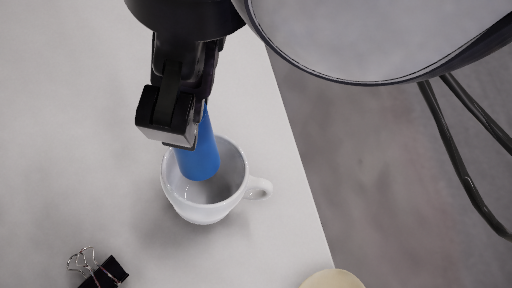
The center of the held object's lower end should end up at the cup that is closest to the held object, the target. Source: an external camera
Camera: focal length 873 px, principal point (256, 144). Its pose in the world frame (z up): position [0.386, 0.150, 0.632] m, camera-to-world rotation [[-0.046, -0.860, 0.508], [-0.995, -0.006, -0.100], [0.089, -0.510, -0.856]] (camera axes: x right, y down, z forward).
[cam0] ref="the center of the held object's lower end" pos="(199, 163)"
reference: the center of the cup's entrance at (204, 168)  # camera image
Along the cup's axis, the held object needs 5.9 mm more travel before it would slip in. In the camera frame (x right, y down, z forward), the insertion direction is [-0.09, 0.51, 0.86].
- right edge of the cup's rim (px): (245, 171)
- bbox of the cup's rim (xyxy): [164, 133, 244, 204]
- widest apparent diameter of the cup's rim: 80 px
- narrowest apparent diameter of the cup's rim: 70 px
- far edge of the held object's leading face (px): (201, 146)
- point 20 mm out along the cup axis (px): (206, 153)
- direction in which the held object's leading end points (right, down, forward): [0.11, 0.56, 0.82]
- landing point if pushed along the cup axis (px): (199, 167)
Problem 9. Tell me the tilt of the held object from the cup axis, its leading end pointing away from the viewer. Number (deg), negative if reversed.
-3
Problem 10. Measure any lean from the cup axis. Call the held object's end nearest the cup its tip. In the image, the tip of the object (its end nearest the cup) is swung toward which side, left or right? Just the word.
right
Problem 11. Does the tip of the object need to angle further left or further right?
Further left
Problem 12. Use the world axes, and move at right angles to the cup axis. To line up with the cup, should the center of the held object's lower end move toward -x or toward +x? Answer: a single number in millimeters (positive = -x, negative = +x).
0.4
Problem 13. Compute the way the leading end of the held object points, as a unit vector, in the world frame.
[-0.07, -0.19, -0.98]
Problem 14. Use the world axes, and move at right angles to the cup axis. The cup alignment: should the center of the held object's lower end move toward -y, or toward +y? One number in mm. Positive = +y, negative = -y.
-3.8
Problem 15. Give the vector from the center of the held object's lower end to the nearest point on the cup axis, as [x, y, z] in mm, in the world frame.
[-0.4, -3.8, 0.0]
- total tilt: 12 degrees
